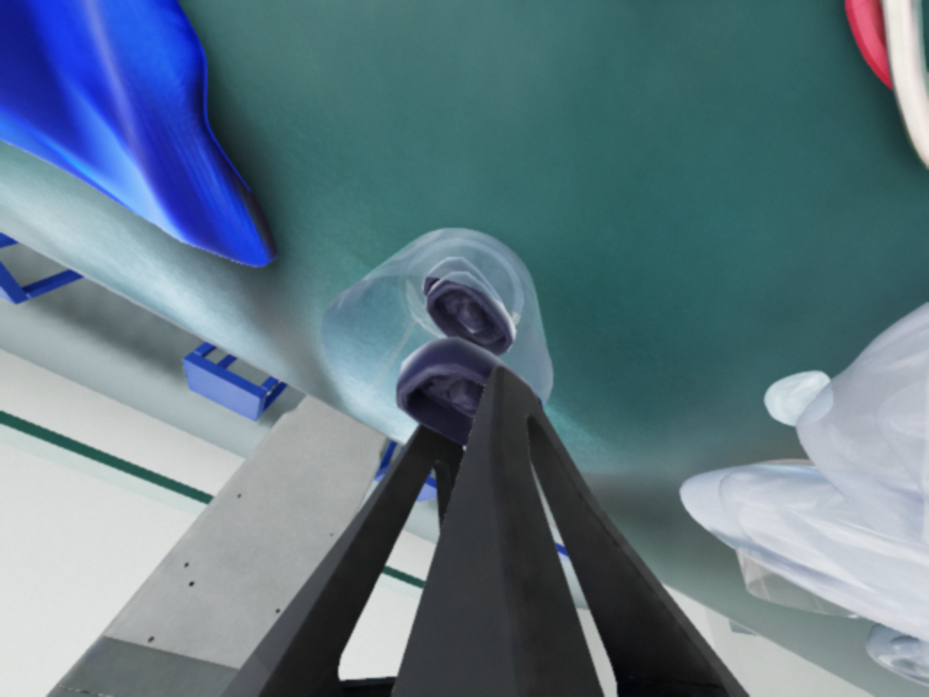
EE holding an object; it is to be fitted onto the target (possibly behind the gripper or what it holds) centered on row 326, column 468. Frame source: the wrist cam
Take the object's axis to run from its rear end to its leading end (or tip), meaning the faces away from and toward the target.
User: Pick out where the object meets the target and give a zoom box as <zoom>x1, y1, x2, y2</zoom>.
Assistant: <zoom>390, 170, 700, 480</zoom>
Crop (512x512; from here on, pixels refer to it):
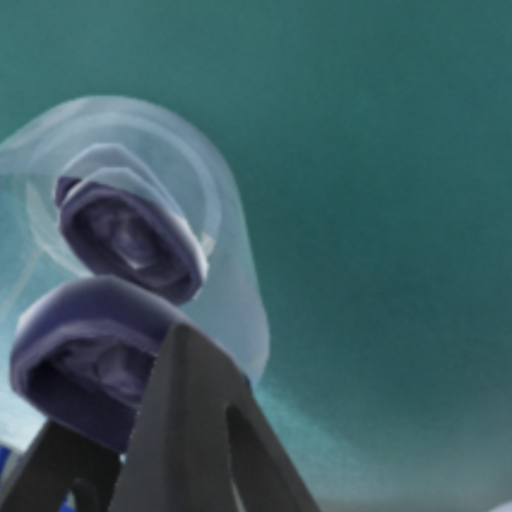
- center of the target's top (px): (129,258)
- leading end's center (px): (137,354)
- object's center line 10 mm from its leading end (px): (137,396)
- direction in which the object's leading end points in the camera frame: [0.03, -0.69, 0.72]
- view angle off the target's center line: 41 deg
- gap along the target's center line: 47 mm
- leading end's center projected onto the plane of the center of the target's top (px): (174,225)

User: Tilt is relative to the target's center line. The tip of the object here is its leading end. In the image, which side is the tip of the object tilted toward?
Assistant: Left

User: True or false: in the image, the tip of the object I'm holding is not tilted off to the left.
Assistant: False

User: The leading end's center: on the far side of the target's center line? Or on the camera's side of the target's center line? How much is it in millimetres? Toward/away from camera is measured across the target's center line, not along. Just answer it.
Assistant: camera's side, 16 mm
